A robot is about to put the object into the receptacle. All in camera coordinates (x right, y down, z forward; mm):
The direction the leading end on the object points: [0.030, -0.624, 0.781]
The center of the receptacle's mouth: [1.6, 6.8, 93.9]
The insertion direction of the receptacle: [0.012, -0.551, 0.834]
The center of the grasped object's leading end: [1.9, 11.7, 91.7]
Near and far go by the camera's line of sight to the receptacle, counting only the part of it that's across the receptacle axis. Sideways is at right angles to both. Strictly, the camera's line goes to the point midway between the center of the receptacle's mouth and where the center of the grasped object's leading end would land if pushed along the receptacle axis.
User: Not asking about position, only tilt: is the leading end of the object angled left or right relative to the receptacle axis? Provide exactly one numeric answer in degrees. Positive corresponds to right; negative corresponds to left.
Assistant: 1

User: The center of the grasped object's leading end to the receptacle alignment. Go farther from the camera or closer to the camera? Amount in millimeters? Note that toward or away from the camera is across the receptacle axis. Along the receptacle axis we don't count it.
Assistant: Closer, 2.9 mm

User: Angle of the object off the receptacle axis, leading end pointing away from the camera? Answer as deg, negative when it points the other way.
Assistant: -5
